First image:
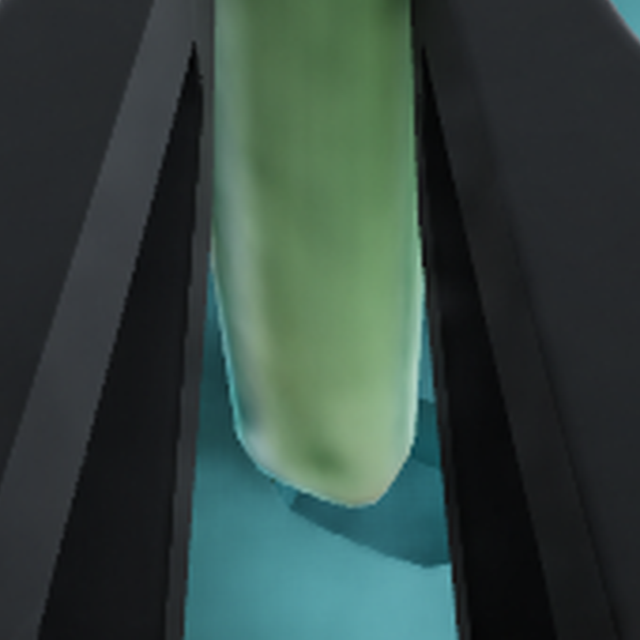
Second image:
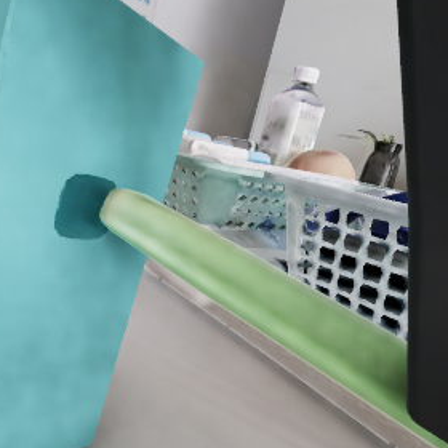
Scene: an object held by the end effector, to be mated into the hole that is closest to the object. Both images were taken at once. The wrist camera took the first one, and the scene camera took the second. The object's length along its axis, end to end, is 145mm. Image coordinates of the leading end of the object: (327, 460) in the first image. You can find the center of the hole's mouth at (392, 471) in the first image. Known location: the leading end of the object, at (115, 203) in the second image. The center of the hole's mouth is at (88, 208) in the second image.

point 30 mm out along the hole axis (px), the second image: (201, 250)
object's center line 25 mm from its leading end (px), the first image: (319, 296)
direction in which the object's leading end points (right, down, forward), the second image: [-0.72, -0.48, 0.50]
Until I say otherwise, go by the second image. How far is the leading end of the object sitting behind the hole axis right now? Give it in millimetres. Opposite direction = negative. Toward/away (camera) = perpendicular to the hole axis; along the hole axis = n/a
+5
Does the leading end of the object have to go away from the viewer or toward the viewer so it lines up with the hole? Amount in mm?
toward, 5 mm
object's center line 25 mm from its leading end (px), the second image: (205, 259)
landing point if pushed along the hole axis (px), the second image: (104, 200)
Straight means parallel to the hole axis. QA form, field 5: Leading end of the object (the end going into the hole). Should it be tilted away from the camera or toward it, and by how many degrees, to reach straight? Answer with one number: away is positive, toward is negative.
7°
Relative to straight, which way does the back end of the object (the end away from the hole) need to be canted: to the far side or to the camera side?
Camera side
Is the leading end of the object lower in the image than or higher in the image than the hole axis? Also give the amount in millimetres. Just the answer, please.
higher, 3 mm
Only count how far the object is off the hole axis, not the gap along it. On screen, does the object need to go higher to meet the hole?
No
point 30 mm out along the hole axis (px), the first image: (394, 349)
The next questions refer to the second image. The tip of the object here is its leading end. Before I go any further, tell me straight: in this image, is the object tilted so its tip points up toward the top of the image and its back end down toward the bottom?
Yes
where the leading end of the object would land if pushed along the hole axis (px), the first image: (328, 471)
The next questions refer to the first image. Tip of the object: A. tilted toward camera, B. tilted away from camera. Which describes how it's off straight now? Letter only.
A
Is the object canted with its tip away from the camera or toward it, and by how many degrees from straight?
Tip toward the camera, 12°
